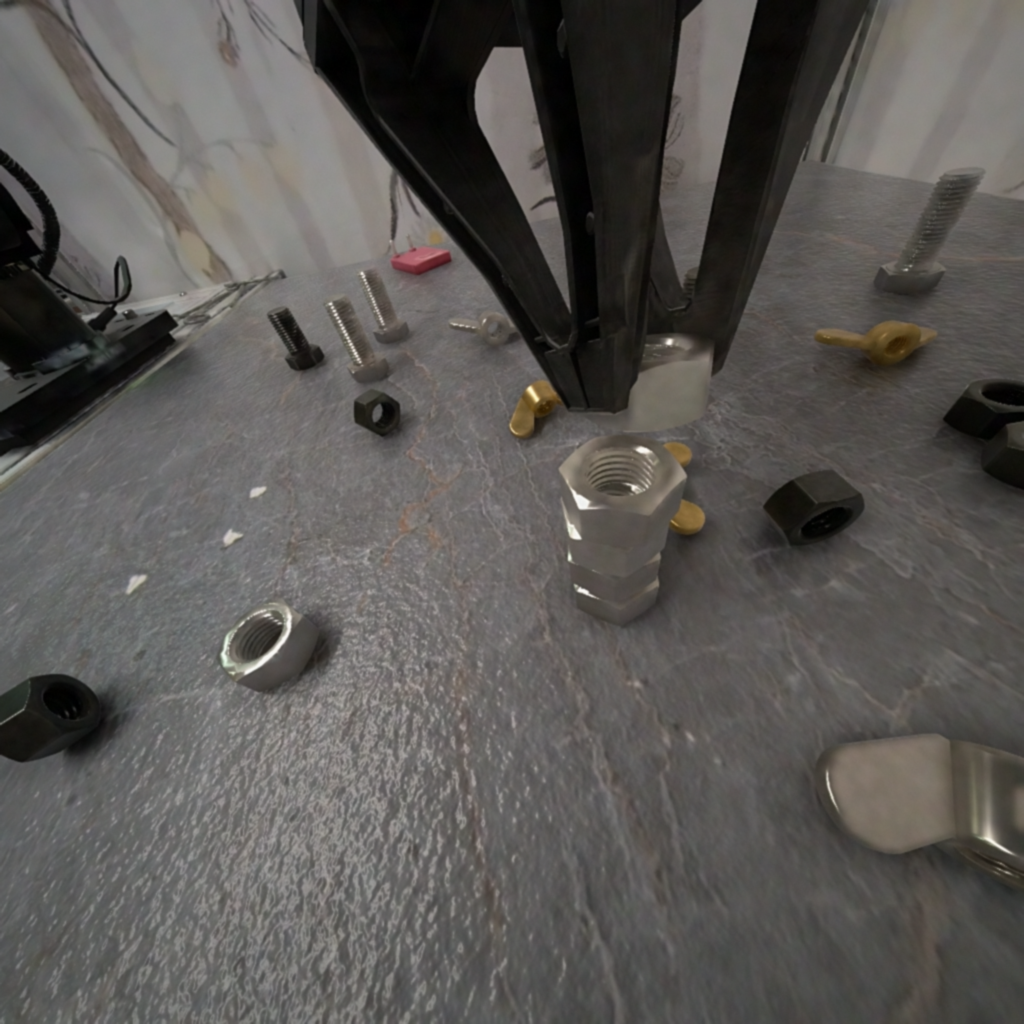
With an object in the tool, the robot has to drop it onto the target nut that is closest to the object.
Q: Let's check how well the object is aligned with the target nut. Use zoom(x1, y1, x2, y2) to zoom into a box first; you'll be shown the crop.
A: zoom(440, 320, 730, 610)
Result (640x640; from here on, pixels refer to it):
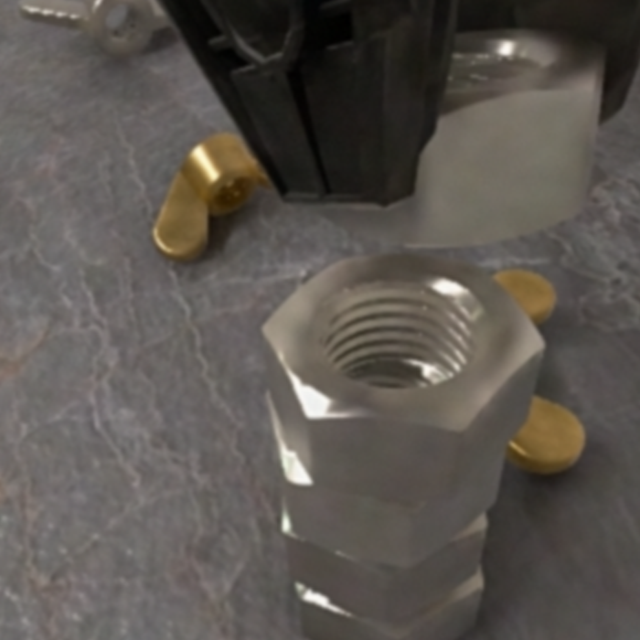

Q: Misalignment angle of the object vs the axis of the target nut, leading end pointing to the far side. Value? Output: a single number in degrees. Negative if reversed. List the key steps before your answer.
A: If it were straight, the object would be seen about 56° from end-on
It's seen about 68° from end-on
Its upper end leans 68 - 56 = 12° to the far side, so its leading end points to the near side
Answer: -12

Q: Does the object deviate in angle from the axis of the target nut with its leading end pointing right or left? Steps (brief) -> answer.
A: Leading end at [453, 199]
10 mm back along its center line: [455, 95]
If it were straight, that would be at [463, 104]
The difference has a component of 8.2 px left
At about 11.64 px/mm, that's 8.2 / 11.64 = 0.7 mm
Its upper end leans asin(0.7 / 10) = 4° that way, so its leading end points right
Answer: right

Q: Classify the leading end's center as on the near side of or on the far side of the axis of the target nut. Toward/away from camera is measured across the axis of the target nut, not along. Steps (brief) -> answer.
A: Leading end at [453, 199], target nut at [397, 324]
Gap along the axis ≈ 6.1 mm
Pushed straight on, it lands at [448, 249]
Its miss has a component of 76.0 px to the far side
Scale that way ≈ 6.41 px/mm
Offset = 76.0 / 6.41 = 11.9 mm
Answer: far side

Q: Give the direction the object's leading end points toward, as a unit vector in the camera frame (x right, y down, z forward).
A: [0.18, 0.81, 0.56]

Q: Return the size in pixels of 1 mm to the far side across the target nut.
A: 7.0

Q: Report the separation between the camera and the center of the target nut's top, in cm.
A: 8.3 cm
